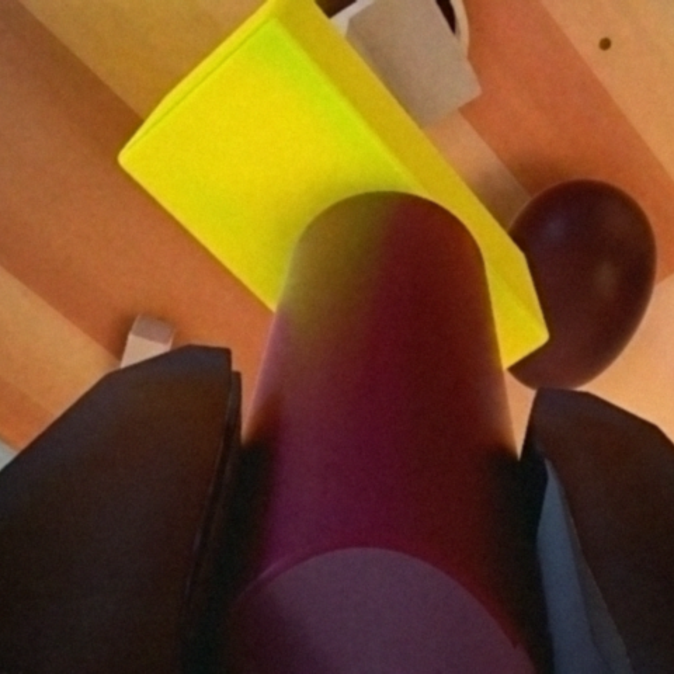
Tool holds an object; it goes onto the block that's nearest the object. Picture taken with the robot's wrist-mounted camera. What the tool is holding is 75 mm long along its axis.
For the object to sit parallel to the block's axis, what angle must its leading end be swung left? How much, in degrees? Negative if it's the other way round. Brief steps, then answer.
Leading end at [386, 281]
50 mm back along its center line: [374, 551]
If it were straight, that would be at [386, 550]
The difference has a component of 11.3 px left
At about 11.63 px/mm, that's 11.3 / 11.63 = 1.0 mm
Its tail end leans asin(1.0 / 50) = 1° that way, so its leading end points right
Answer: 1
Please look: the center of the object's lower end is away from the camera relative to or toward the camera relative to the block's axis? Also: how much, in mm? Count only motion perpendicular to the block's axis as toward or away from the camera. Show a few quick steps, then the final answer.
Leading end at [386, 281], block at [346, 256]
Gap along the axis ≈ 3.4 mm
Pushed straight on, it lands at [386, 270]
Its miss has a component of 11.1 px away from the camera
Scale that way ≈ 6.47 px/mm
Offset = 11.1 / 6.47 = 1.7 mm
Answer: 1.7 mm away
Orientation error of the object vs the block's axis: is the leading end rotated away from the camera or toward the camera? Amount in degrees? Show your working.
If it were straight, the object would be seen about 27° from end-on
It's seen about 28° from end-on
Its tail end leans 28 - 27 = 1° away from the camera, so its leading end points toward the camera
Answer: 1° toward
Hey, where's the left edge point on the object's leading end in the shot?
[287, 275]
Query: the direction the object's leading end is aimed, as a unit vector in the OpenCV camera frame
[0.01, -0.52, 0.85]
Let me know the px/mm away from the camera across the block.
6.5
